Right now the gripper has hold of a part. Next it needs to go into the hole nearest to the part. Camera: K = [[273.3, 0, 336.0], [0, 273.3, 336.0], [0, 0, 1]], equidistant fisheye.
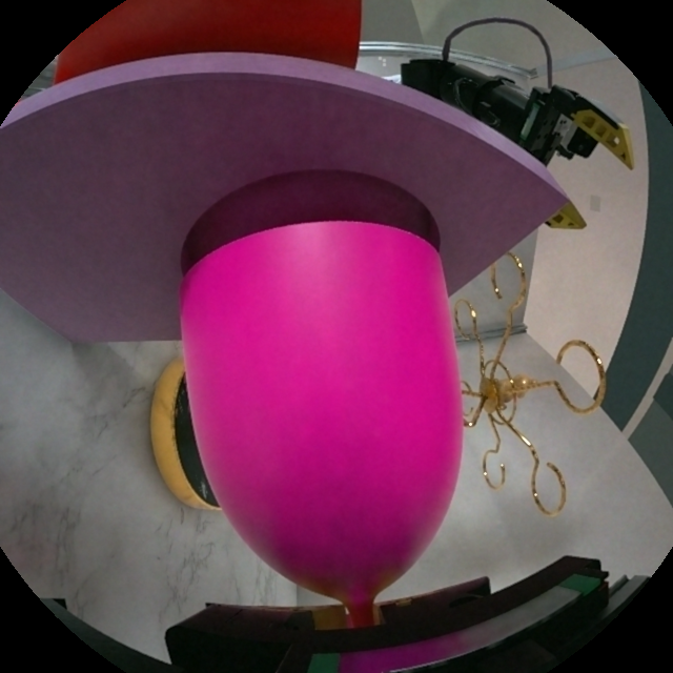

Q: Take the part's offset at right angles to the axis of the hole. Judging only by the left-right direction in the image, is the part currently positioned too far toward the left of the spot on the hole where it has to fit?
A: Yes
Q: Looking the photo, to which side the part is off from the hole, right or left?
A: Left
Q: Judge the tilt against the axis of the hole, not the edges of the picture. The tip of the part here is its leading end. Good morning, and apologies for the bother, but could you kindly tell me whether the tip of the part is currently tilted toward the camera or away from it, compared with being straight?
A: Toward
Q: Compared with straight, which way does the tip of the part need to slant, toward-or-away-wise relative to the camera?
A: Away from the camera
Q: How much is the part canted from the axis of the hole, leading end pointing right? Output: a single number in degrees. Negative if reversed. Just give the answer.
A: -1
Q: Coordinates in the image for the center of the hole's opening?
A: (313, 275)
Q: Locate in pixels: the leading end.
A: (312, 294)
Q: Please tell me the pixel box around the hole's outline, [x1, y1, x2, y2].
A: [181, 169, 439, 325]
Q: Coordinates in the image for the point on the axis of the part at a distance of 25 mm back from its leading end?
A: (322, 370)
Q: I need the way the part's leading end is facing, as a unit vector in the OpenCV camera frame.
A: [-0.14, -0.98, 0.17]
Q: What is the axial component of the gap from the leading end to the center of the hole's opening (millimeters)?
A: 6.7
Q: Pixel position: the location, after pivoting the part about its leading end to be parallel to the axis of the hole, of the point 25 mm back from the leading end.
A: (320, 369)
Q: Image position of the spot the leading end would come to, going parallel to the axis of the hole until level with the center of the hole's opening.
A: (310, 277)
